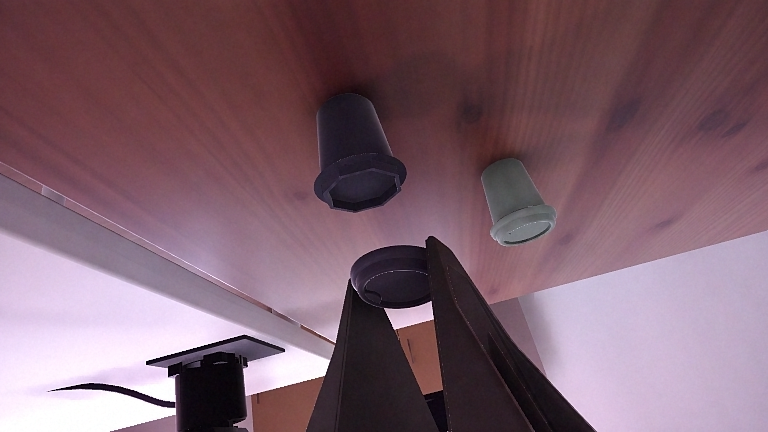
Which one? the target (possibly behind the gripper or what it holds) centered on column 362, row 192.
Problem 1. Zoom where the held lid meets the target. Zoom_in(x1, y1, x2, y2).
zoom_in(260, 160, 440, 340)
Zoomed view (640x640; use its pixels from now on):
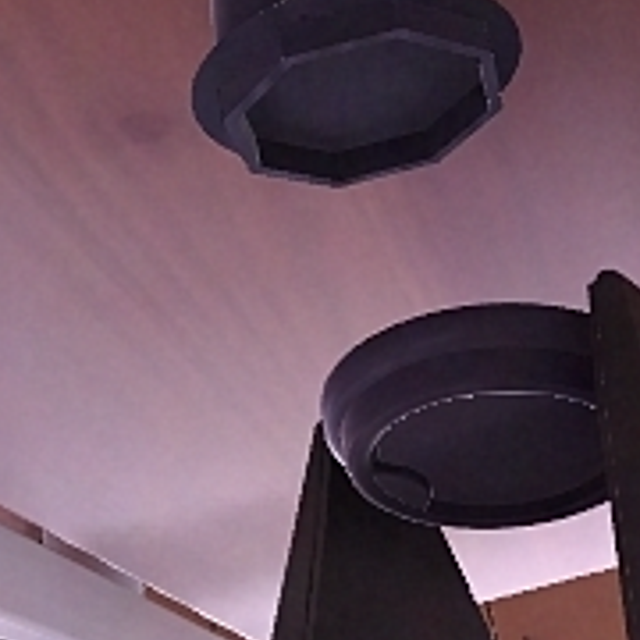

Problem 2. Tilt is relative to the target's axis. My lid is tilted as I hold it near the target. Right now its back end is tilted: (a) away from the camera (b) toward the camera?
b

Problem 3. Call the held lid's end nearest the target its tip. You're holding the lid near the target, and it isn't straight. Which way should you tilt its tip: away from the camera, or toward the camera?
toward

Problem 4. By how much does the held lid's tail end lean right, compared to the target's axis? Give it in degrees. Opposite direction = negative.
-8.8

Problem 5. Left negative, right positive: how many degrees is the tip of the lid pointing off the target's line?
8.8°

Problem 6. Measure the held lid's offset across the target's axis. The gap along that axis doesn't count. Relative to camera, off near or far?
Far

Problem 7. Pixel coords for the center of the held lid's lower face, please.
(494,400)

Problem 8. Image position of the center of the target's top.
(365,115)

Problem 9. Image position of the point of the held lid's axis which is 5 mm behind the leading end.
(497,442)

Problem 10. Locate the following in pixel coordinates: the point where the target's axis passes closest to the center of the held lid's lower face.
(424,373)

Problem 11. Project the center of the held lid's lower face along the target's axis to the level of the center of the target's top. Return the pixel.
(434,157)

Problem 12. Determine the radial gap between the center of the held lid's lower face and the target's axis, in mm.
13.9 mm
